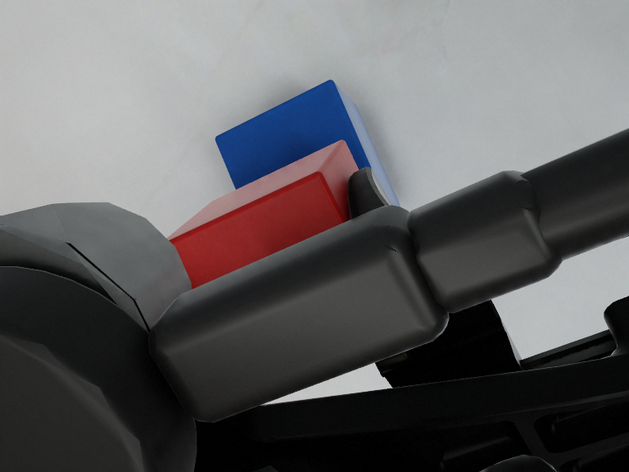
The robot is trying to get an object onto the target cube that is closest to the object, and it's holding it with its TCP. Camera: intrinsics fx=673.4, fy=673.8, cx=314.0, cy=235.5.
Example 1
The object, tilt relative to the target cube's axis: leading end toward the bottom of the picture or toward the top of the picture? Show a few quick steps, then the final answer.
Leading end at (308, 235)
10 mm back along its center line: (302, 245)
If it were straight, that would be at (300, 235)
The difference has a component of 9.5 px toward the bottom of the picture
At about 3.3 px/mm, that's 9.5 / 3.3 = 2.9 mm
Its rear end leans asin(2.9 / 10) = 17° that way, so its leading end points toward the top of the picture
Answer: up
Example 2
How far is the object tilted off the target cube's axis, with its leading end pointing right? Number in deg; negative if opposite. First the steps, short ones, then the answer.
Leading end at (308, 235)
10 mm back along its center line: (302, 245)
If it were straight, that would be at (300, 235)
The difference has a component of 1.9 px right
At about 3.19 px/mm, that's 1.9 / 3.19 = 0.6 mm
Its rear end leans asin(0.6 / 10) = 3° that way, so its leading end points left
Answer: -3
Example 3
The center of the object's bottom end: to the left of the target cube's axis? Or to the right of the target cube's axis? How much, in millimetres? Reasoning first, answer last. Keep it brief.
Leading end at (308, 235), target cube at (296, 168)
Gap along the axis ≈ 24.9 mm
Pushed straight on, it lands at (325, 234)
Its miss has a component of 28.3 px right
Scale that way ≈ 2.74 px/mm
Offset = 28.3 / 2.74 = 10.3 mm
Answer: right, 10.3 mm
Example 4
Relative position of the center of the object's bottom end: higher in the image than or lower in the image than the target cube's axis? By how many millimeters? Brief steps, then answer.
Leading end at (308, 235), target cube at (296, 168)
Gap along the axis ≈ 24.9 mm
Pushed straight on, it lands at (325, 234)
Its miss has a component of 66.3 px toward the bottom of the picture
Scale that way ≈ 2.82 px/mm
Offset = 66.3 / 2.82 = 23.5 mm
Answer: lower, 23.5 mm
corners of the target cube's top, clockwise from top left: (212, 136), (331, 76), (386, 203), (262, 258)
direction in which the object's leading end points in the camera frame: [0.16, -0.30, 0.94]
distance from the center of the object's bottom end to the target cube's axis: 25.7 mm
